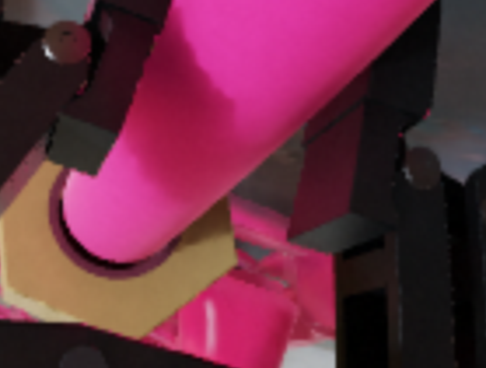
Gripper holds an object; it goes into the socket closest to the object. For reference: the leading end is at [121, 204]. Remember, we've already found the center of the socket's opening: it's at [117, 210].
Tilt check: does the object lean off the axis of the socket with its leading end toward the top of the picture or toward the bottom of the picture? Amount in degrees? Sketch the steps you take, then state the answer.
Leading end at [121, 204]
50 mm back along its center line: [177, 128]
If it were straight, that would be at [173, 148]
The difference has a component of 20.6 px toward the top of the picture
At about 6.11 px/mm, that's 20.6 / 6.11 = 3.4 mm
Its rear end leans asin(3.4 / 50) = 4° that way, so its leading end points toward the bottom of the picture
Answer: Down, 4°

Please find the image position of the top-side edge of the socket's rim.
[117, 152]

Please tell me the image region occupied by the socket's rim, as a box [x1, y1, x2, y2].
[57, 152, 176, 269]

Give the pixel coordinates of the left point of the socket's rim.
[57, 208]

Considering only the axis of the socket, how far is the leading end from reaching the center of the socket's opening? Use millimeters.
Hard to tell from nearly end-on: roughly 0 to 11 mm. A side view would settle it.

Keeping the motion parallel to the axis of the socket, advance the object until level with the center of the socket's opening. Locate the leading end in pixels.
[118, 208]

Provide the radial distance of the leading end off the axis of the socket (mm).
0.6 mm
